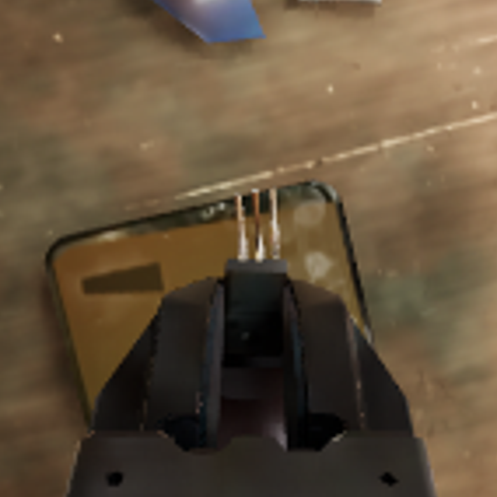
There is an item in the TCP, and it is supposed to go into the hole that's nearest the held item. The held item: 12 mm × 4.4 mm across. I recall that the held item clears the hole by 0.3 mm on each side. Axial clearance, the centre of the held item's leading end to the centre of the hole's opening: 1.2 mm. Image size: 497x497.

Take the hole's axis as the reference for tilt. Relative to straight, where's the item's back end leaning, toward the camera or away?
It's leaning away from the camera.
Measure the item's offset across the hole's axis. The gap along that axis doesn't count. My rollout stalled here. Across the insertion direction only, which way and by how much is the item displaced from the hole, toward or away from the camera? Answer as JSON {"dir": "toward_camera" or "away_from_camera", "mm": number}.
{"dir": "away_from_camera", "mm": 1.6}
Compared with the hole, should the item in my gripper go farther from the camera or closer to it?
It should go closer to the camera.
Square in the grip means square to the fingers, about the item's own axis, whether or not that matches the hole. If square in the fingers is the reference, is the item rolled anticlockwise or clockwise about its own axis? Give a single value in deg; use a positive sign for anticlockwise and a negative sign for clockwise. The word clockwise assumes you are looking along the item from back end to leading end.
0
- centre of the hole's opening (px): (250, 359)
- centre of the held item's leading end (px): (249, 348)
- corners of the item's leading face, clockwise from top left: (217, 341), (281, 342), (282, 356), (216, 354)
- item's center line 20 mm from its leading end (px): (253, 250)
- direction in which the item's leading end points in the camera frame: [-0.05, 0.93, 0.35]
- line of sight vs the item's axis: 57°
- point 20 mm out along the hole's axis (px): (250, 263)
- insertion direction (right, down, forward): [-0.03, 0.91, 0.40]
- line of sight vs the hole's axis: 53°
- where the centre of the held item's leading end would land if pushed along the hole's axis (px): (249, 353)
